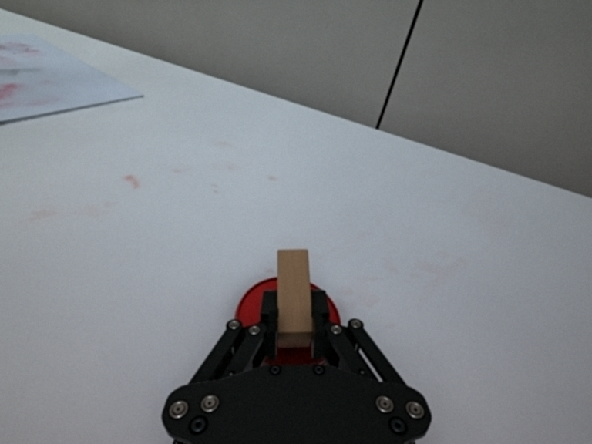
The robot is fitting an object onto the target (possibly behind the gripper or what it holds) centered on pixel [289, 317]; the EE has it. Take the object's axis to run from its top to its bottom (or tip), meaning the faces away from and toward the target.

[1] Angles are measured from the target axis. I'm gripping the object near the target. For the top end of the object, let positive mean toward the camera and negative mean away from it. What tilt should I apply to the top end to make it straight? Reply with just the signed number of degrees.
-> -18

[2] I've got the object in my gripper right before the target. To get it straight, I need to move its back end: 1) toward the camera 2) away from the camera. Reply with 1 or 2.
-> 2

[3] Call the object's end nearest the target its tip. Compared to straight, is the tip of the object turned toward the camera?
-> No

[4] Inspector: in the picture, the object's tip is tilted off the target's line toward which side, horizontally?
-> Right
